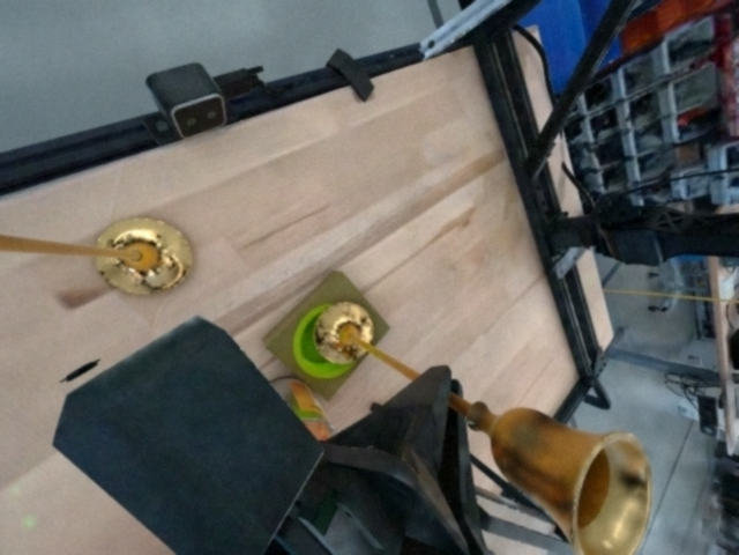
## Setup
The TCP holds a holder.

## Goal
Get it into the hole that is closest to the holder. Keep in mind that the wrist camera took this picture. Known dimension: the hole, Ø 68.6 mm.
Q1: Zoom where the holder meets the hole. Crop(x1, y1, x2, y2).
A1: crop(270, 190, 610, 530)
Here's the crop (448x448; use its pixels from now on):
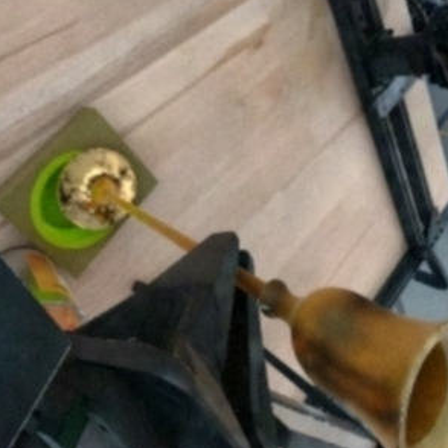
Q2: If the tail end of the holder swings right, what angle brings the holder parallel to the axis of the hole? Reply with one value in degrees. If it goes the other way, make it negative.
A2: 6
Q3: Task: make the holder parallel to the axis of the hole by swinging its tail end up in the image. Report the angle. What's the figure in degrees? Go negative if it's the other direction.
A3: -4
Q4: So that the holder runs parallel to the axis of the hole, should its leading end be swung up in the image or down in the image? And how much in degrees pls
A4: Up, 4°
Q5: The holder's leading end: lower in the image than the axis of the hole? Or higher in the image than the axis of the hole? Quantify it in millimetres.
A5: Higher, 8.9 mm
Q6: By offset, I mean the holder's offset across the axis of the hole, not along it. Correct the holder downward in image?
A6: Yes
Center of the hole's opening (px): (81, 199)
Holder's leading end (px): (97, 187)
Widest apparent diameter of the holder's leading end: 83 px
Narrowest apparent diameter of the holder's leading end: 76 px
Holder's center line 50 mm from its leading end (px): (116, 199)
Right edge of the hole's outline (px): (118, 193)
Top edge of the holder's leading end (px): (96, 147)
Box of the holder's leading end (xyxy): [57, 147, 134, 228]
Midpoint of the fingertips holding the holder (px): (227, 244)
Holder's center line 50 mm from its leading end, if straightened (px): (123, 204)
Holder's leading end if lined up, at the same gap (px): (82, 200)
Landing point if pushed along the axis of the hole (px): (95, 186)
